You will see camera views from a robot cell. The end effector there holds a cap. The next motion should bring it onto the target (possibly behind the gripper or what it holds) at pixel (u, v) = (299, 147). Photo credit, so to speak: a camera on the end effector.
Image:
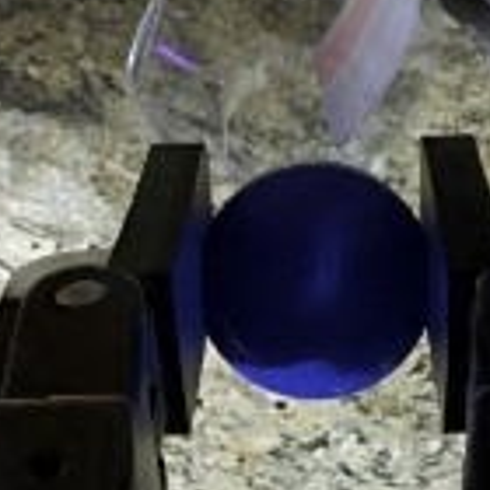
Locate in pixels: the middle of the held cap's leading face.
(315, 268)

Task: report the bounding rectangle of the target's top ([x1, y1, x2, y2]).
[223, 76, 374, 215]

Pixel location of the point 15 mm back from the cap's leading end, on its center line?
(315, 282)

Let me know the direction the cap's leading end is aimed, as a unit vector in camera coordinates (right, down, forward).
[0.03, 0.14, 0.99]

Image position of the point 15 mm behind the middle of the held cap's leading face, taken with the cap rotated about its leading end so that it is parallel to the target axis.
(323, 324)

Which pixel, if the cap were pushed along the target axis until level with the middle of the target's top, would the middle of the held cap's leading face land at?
(302, 181)

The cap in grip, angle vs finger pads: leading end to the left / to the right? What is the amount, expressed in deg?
Left, 1 degree

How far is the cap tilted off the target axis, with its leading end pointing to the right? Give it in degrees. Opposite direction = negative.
1

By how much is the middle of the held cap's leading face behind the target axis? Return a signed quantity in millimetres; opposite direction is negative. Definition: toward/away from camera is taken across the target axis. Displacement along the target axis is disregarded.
6.2

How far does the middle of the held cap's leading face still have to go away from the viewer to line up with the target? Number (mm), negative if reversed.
-6.2

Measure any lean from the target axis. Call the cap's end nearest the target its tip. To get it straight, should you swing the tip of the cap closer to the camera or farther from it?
closer

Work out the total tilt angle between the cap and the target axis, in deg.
23 degrees
